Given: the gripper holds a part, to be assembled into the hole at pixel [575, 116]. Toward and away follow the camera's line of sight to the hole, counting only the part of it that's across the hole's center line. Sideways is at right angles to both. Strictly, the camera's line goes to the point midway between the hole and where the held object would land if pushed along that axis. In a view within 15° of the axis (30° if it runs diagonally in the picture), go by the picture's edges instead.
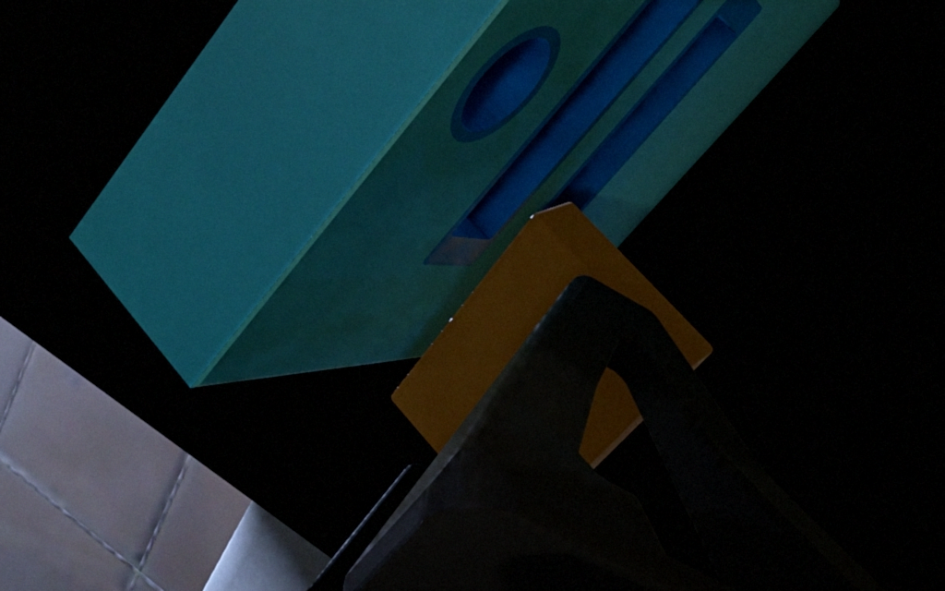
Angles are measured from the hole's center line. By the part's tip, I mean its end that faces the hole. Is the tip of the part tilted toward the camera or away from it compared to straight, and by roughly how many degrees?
Toward the camera, 3°
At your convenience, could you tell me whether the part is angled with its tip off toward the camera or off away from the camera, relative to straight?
Toward
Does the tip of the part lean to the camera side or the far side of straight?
It leans to the camera side, by 3°.
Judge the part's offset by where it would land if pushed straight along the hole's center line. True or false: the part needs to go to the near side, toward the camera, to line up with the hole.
True
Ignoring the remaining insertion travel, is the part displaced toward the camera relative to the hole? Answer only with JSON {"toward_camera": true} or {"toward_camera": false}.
{"toward_camera": false}
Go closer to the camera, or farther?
Closer.
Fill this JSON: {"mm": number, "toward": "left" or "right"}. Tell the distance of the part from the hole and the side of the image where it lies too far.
{"mm": 33, "toward": "left"}
